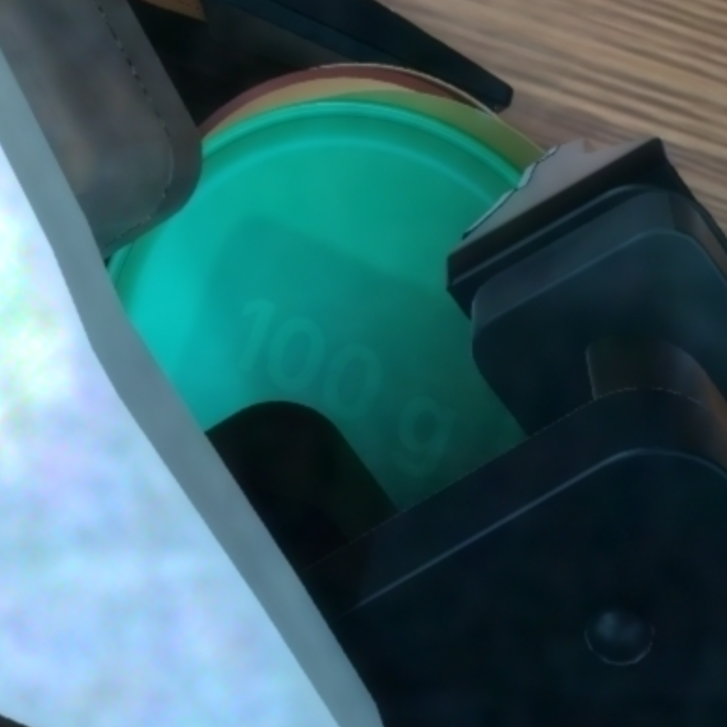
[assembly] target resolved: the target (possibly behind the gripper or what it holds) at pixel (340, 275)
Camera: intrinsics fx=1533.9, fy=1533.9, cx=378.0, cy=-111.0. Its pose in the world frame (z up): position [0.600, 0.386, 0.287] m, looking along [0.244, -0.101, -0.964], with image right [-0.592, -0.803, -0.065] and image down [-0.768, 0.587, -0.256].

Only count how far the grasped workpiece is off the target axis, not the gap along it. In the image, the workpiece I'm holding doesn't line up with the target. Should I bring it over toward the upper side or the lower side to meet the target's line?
upper
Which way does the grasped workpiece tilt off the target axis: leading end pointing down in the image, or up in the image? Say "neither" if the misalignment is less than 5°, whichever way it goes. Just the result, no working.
Up
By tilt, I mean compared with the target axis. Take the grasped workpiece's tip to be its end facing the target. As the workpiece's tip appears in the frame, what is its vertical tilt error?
Tip tilted up
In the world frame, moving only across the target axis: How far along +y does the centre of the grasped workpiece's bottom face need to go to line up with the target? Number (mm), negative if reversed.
-0.1
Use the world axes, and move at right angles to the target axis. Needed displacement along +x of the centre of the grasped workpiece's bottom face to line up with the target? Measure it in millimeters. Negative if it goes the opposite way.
11.6
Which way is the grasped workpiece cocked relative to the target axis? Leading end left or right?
Right
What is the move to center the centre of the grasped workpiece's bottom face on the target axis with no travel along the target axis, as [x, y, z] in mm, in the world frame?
[11.6, -0.1, 0.0]
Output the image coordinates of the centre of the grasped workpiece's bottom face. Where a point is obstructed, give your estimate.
(384, 348)
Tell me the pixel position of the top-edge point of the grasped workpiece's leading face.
(374, 89)
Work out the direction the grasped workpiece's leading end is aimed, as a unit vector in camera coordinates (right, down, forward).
[0.27, 0.10, 0.96]
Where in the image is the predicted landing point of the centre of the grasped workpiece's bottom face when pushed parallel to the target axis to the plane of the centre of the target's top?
(389, 345)
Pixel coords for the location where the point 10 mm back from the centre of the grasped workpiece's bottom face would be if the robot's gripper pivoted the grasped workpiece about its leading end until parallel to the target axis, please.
(380, 350)
